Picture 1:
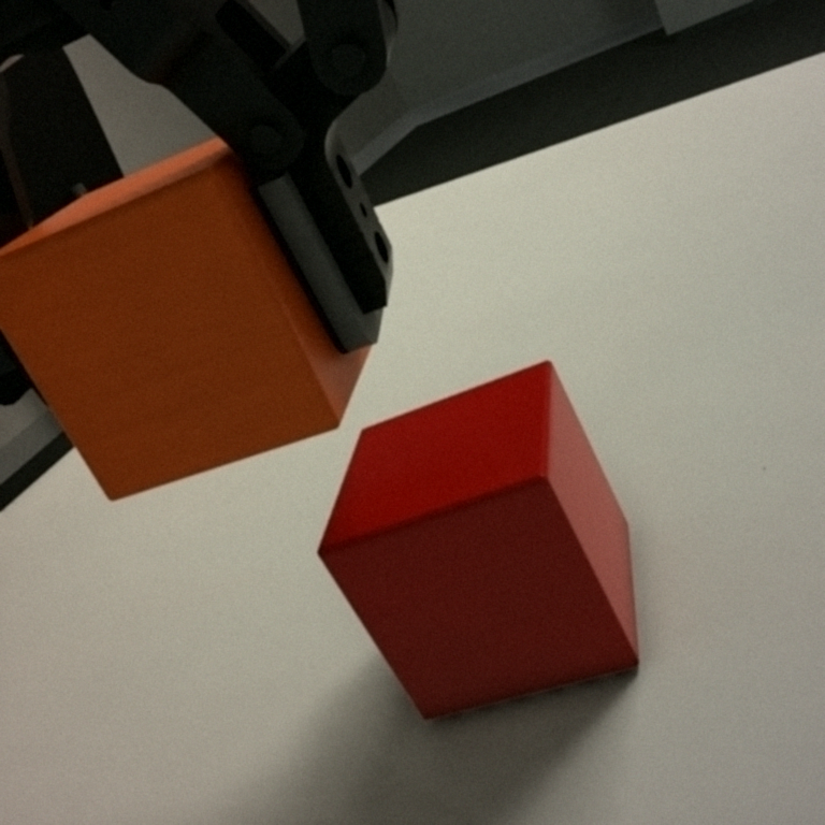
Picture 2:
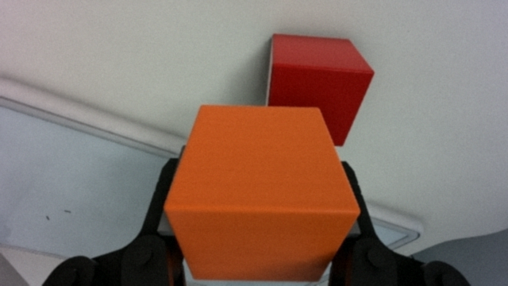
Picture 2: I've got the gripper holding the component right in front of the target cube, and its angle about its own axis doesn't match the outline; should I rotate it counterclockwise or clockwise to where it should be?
Rotate it 1.6° clockwise.

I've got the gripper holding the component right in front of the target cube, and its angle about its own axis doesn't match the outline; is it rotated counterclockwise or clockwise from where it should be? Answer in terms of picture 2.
It's rotated 1.6° counterclockwise from where it should be.

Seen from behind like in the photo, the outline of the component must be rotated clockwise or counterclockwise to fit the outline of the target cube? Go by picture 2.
clockwise

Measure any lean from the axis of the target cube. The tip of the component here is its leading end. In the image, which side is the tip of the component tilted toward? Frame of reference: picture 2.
Left

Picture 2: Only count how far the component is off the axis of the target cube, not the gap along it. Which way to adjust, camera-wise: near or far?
Near.

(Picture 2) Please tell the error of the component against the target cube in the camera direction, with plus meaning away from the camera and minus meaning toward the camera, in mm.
+1 mm

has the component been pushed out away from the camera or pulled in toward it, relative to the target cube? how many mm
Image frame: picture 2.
pushed out away from the camera, 1 mm

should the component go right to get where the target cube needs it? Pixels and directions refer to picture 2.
yes
